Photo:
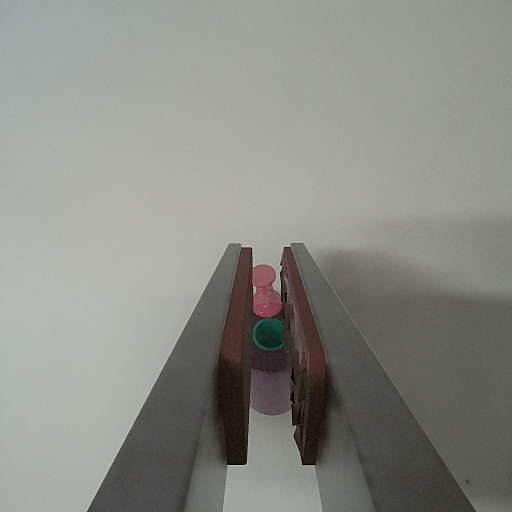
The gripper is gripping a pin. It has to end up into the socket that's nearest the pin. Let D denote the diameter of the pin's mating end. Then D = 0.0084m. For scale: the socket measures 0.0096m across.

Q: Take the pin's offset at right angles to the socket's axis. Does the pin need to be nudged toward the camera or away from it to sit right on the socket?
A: Toward it
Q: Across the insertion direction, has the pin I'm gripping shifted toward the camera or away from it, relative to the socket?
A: It has shifted away from the camera.
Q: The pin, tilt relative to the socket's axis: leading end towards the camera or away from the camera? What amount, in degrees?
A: 1° away
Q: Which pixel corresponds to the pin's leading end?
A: x=270, y=324
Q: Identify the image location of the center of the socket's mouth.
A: x=270, y=333
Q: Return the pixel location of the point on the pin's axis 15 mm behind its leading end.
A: x=265, y=294
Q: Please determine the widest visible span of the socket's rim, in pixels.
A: 31
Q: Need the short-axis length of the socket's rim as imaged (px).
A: 27
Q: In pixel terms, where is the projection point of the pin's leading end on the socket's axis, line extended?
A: x=270, y=331
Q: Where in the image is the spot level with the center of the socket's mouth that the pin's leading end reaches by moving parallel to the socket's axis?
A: x=270, y=326
